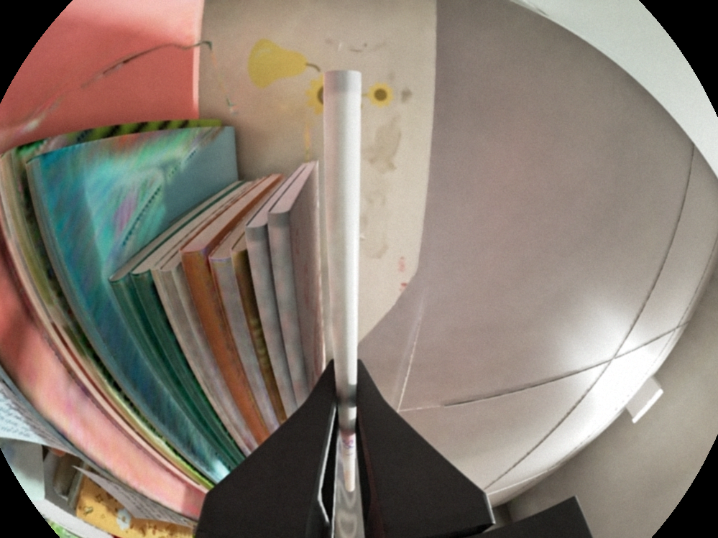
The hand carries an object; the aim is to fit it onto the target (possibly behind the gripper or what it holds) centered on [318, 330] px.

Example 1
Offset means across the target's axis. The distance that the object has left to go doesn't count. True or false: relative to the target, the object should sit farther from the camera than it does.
True

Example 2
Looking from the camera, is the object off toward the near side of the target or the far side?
Near side

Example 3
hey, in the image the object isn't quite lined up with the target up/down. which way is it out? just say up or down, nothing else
up

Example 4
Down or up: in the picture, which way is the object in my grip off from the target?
up

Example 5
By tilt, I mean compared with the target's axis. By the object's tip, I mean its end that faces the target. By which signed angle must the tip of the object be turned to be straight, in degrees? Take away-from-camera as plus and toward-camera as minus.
-3°

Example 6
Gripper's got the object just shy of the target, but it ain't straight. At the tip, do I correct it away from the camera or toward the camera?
Toward
